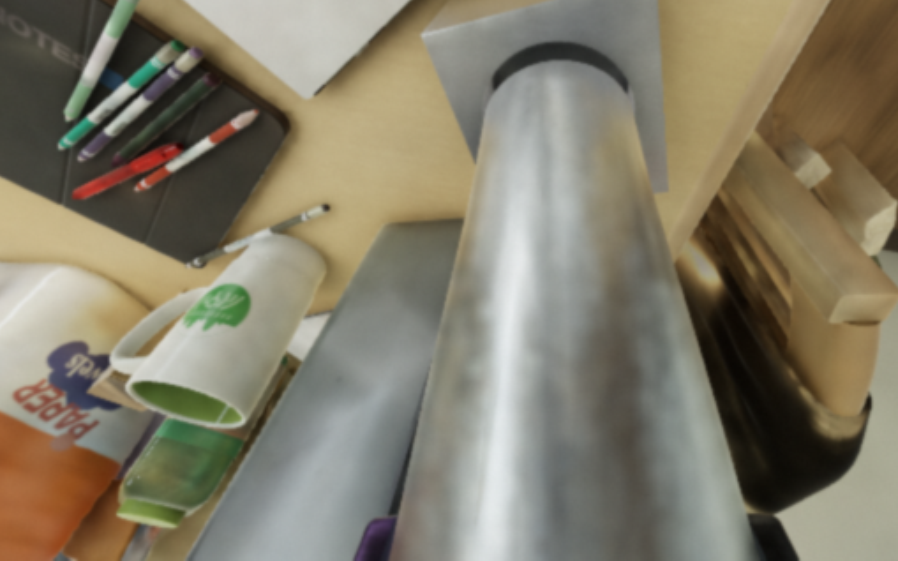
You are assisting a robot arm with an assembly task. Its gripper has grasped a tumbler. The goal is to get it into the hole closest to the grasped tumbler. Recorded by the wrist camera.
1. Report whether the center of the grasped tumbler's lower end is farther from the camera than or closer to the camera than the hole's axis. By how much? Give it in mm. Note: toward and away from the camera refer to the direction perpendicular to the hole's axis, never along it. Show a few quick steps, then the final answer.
Leading end at (557, 127), hole at (557, 118)
Gap along the axis ≈ 10.3 mm
Pushed straight in, it lands at (558, 117)
Its miss has a component of 0.7 px closer to the camera
Scale that way ≈ 1.69 px/mm
Offset = 0.7 / 1.69 = 0.4 mm
Final answer: Closer, 0.4 mm
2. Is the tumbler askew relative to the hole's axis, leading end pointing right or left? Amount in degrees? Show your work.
Leading end at (557, 127)
50 mm back along its center line: (559, 197)
If it were straight, that would be at (553, 189)
The difference has a component of 7.1 px right
At about 2.37 px/mm, that's 7.1 / 2.37 = 3.0 mm
Its tail end leans asin(3.0 / 50) = 3° that way, so its leading end points left
Final answer: Left, 3 degrees
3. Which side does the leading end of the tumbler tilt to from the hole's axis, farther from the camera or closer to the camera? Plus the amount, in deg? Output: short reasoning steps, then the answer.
Leading end at (557, 127)
50 mm back along its center line: (559, 197)
If it were straight, that would be at (553, 189)
The difference has a component of 7.9 px farther from the camera
At about 1.83 px/mm, that's 7.9 / 1.83 = 4.3 mm
Its tail end leans asin(4.3 / 50) = 5° that way, so its leading end points closer to the camera
Final answer: Closer, 5 degrees
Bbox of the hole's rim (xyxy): [482, 41, 634, 177]
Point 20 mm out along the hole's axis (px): (555, 138)
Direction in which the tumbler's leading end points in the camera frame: [0.04, -0.73, 0.68]
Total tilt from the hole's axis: 6 degrees
